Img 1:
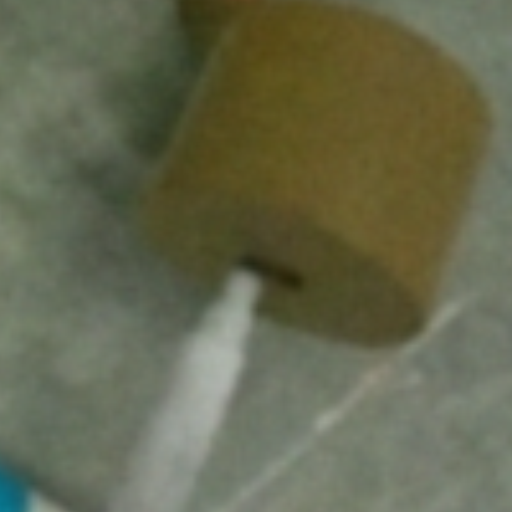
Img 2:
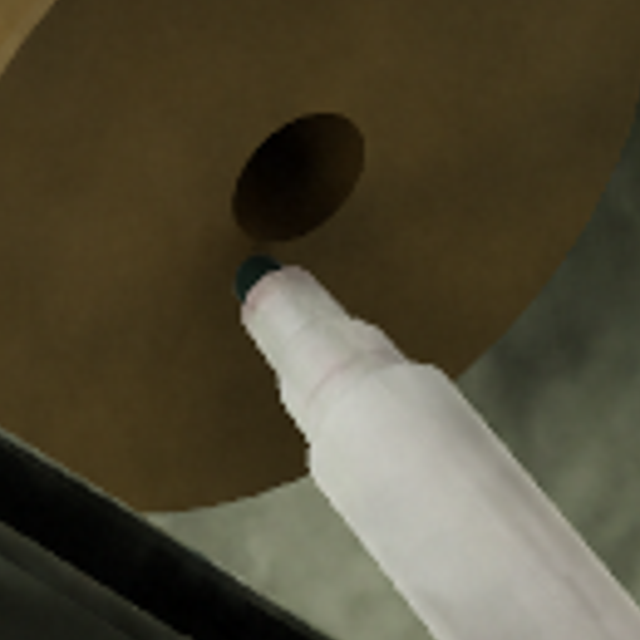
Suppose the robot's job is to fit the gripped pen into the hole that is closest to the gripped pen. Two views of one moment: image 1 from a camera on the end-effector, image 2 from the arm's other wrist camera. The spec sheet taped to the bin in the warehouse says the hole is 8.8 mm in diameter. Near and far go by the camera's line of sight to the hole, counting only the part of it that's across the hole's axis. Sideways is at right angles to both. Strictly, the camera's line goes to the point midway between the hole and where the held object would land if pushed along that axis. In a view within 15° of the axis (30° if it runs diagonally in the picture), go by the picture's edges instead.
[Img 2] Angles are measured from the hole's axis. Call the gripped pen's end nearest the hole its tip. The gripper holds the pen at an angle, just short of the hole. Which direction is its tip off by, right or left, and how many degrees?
Right, 2 degrees

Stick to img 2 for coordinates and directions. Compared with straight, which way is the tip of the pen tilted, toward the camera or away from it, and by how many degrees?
Away from the camera, 2°

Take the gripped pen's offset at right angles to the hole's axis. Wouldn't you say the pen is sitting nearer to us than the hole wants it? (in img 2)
No

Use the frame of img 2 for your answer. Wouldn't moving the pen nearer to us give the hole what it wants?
Yes

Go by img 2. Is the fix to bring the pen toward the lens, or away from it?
Toward the lens, 2 mm.

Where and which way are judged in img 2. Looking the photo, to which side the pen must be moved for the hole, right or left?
Right

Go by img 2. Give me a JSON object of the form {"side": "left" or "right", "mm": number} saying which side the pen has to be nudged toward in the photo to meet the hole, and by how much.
{"side": "right", "mm": 5}
